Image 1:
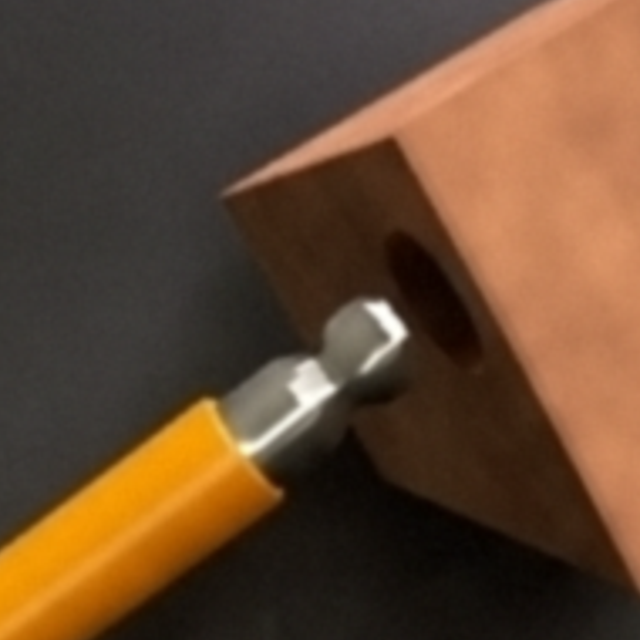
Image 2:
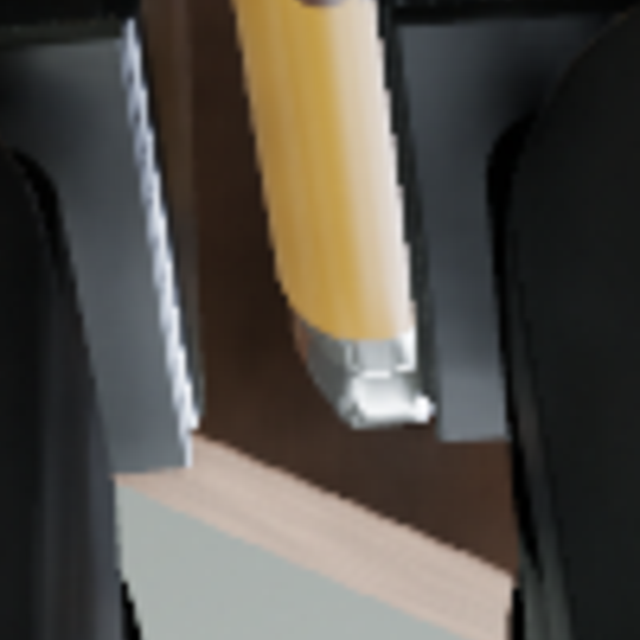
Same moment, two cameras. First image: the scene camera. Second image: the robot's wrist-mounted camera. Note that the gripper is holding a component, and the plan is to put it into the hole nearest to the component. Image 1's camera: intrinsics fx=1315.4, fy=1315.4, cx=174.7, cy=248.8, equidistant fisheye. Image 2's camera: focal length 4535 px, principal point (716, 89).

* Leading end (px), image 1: (404, 326)
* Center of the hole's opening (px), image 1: (432, 301)
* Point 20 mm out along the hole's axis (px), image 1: (155, 475)
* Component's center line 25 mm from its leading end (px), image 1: (70, 576)
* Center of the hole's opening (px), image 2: (412, 307)
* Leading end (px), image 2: (384, 373)
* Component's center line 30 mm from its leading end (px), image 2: (348, 49)
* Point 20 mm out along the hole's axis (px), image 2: (406, 223)
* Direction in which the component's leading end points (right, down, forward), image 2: [-0.02, 0.46, 0.89]
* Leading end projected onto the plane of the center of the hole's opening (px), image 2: (385, 385)
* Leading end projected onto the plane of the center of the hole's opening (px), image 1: (450, 296)
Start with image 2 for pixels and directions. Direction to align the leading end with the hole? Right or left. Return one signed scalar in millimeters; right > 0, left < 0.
1.1
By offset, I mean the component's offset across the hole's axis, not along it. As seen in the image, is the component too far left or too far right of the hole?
Too far left
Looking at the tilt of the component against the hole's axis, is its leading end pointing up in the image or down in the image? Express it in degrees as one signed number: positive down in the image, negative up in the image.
15
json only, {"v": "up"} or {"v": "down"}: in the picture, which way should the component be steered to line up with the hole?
{"v": "up"}
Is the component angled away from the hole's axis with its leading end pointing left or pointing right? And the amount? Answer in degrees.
Right, 2°
